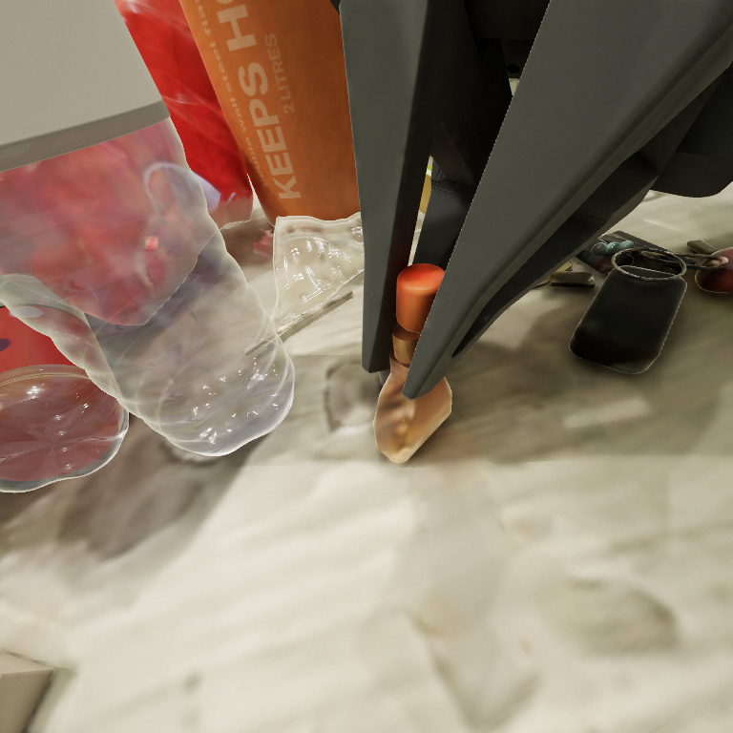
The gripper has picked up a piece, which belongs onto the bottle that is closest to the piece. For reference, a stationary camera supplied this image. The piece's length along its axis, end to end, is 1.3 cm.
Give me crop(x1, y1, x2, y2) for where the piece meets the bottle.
crop(350, 230, 470, 350)
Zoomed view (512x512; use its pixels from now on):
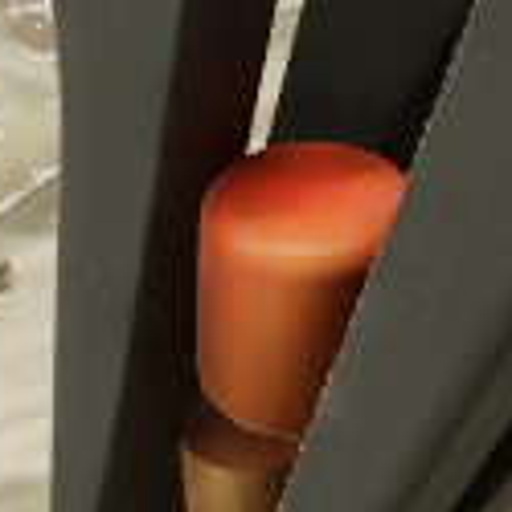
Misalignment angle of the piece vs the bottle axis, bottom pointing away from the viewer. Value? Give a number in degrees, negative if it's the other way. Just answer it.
4
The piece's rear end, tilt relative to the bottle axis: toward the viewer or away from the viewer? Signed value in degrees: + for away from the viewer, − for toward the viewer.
-4
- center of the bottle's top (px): [250, 421]
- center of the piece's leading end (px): [296, 374]
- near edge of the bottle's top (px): [251, 471]
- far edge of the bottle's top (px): [249, 375]
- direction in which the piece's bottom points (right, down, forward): [0.08, 0.61, 0.79]
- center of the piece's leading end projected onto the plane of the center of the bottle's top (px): [297, 410]
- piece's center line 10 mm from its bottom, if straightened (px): [293, 238]
